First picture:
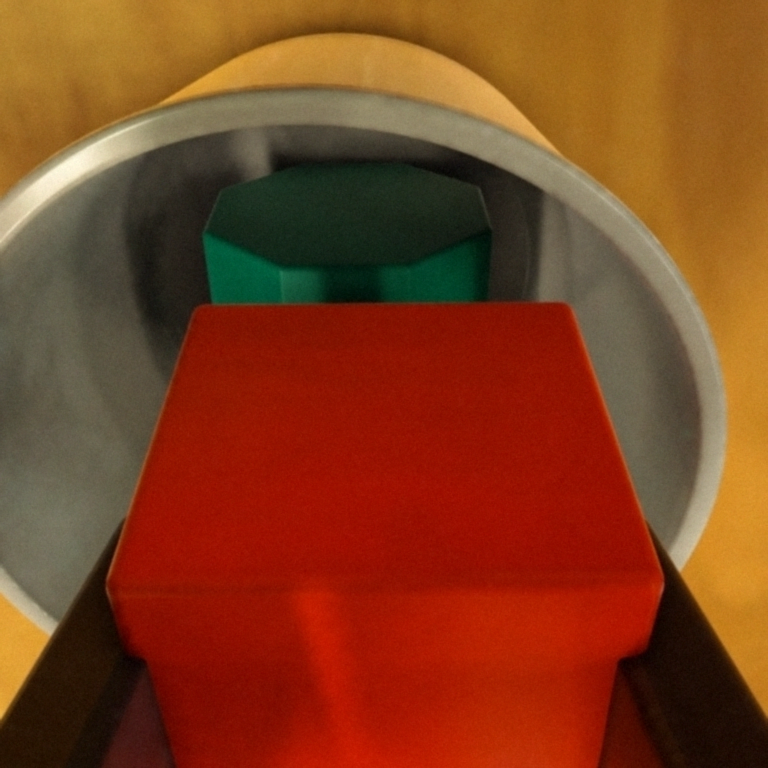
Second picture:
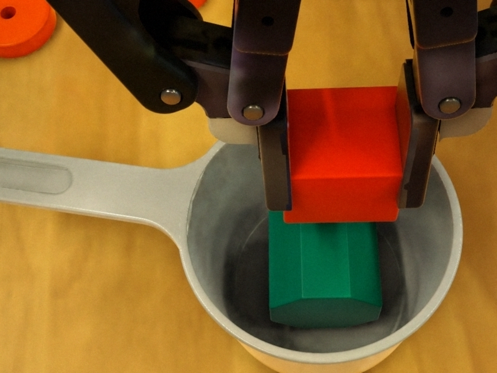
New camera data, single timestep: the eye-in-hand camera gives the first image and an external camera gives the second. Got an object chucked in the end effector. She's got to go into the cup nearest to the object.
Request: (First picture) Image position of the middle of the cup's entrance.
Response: (323, 496)
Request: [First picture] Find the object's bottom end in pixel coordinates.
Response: (383, 423)
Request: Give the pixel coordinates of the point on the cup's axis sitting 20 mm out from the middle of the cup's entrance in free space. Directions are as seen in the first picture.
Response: (307, 644)
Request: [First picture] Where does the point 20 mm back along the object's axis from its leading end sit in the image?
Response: (384, 574)
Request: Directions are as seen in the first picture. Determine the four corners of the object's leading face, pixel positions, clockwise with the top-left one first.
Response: (193, 298), (571, 296), (539, 525), (228, 527)
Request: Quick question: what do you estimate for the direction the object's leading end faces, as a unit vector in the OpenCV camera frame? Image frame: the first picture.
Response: [0.00, -0.56, 0.83]
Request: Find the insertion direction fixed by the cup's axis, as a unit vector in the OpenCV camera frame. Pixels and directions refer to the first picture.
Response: [0.01, -0.55, 0.83]
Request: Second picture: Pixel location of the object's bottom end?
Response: (338, 181)
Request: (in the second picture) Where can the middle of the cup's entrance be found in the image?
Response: (317, 220)
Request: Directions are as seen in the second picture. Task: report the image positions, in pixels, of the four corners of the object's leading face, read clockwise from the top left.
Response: (282, 142), (390, 140), (397, 222), (283, 224)
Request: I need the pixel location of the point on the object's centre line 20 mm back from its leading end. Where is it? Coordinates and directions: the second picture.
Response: (340, 151)
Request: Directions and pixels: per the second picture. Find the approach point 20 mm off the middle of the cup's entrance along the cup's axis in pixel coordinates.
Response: (317, 193)
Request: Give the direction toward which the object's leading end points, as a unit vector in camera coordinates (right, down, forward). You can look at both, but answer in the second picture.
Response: [0.07, 0.43, 0.90]
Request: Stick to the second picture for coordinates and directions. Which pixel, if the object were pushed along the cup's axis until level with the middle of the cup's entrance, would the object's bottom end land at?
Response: (338, 185)
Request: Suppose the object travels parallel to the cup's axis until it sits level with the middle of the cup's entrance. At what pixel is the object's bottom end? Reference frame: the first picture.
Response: (383, 407)
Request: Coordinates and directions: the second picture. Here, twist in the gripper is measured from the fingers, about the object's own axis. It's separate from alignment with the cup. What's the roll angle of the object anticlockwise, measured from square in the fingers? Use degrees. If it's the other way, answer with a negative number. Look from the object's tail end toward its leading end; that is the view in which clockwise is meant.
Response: 0
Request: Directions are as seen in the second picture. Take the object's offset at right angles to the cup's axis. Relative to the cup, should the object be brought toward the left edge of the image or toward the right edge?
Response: It should be brought toward the left edge.
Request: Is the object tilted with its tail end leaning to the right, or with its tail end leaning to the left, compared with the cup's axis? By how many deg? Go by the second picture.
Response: 1° right
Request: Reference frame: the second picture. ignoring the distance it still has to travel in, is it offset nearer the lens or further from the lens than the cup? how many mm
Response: further from the lens, 12.3 mm
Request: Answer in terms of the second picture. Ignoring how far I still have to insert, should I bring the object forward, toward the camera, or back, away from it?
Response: I should bring it forward.
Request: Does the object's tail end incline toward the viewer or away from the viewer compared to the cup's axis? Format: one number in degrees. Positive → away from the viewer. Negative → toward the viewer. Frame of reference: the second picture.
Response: 0
